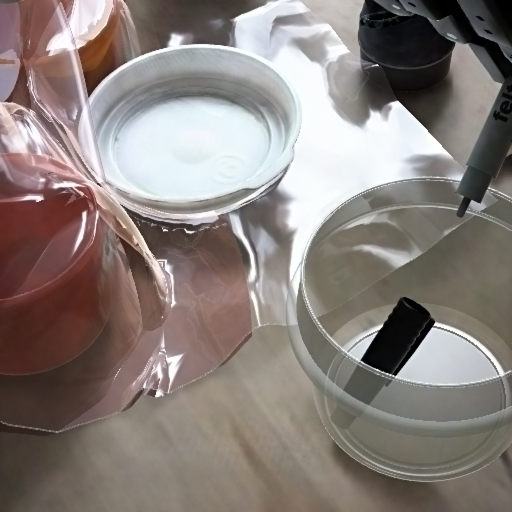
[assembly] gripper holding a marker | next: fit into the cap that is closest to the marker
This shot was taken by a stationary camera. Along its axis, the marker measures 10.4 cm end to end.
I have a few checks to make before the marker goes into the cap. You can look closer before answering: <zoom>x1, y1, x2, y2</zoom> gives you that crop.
<zoom>262, 130, 512, 380</zoom>
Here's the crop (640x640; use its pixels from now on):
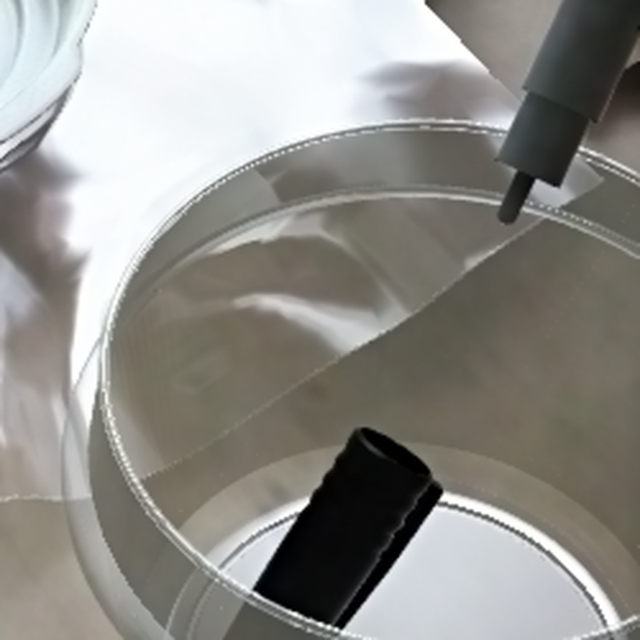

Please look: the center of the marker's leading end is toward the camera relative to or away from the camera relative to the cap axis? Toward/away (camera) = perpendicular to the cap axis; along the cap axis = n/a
toward

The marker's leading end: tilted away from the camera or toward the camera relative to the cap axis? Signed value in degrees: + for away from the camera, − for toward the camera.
-7

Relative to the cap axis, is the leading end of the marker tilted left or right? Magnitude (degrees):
8 degrees right

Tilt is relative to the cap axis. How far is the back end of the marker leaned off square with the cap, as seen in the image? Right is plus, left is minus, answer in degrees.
-8°
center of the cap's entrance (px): [395, 451]
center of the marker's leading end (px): [503, 224]
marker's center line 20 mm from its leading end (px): [569, 83]
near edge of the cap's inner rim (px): [390, 459]
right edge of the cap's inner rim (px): [429, 474]
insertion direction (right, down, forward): [-0.51, 0.83, 0.25]
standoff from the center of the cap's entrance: 34.2 mm
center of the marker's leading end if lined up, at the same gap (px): [536, 239]
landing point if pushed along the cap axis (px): [361, 438]
